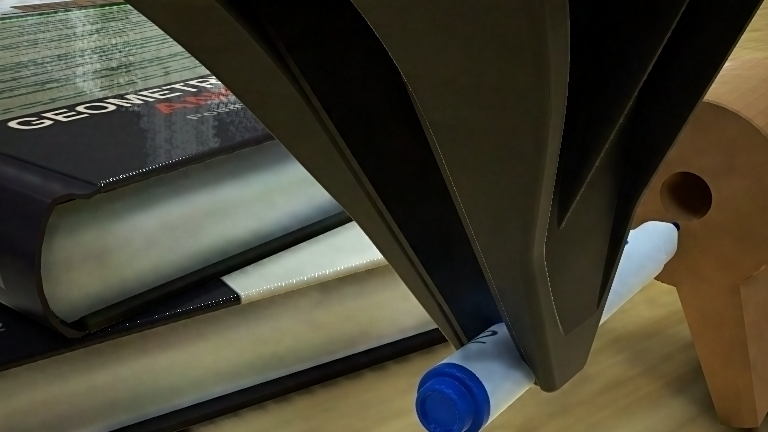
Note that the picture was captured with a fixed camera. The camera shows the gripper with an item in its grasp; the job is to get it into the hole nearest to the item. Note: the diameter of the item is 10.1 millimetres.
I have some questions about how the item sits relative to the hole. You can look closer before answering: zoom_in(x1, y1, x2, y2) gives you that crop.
zoom_in(540, 130, 740, 330)
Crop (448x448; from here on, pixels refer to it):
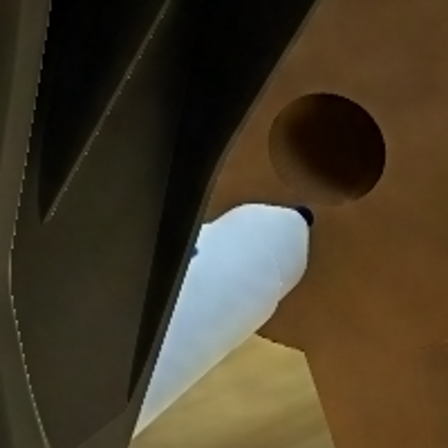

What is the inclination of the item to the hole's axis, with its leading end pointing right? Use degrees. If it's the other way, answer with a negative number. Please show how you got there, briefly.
Leading end at (303,215)
30 mm back along its center line: (190,304)
If it were straight, that would be at (182,323)
The difference has a component of 6.4 px right
At about 11.85 px/mm, that's 6.4 / 11.85 = 0.5 mm
Its tail end leans asin(0.5 / 30) = 1° that way, so its leading end points left
So: -1

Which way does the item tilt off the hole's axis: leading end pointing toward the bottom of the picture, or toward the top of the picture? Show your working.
Leading end at (303,215)
30 mm back along its center line: (190,304)
If it were straight, that would be at (182,323)
The difference has a component of 20.5 px toward the top of the picture
At about 10.99 px/mm, that's 20.5 / 10.99 = 1.9 mm
Its tail end leans asin(1.9 / 30) = 4° that way, so its leading end points toward the bottom of the picture
So: Down

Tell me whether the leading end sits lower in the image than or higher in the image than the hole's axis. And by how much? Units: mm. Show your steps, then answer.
Leading end at (303,215), hole at (325,149)
Gap along the axis ≈ 9.3 mm
Pushed straight in, it lands at (335,187)
Its miss has a component of 34.9 px toward the bottom of the picture
Scale that way ≈ 9.61 px/mm
Offset = 34.9 / 9.61 = 3.6 mm
So: 3.6 mm lower
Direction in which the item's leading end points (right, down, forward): [0.57, -0.24, 0.79]
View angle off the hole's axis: 25 degrees
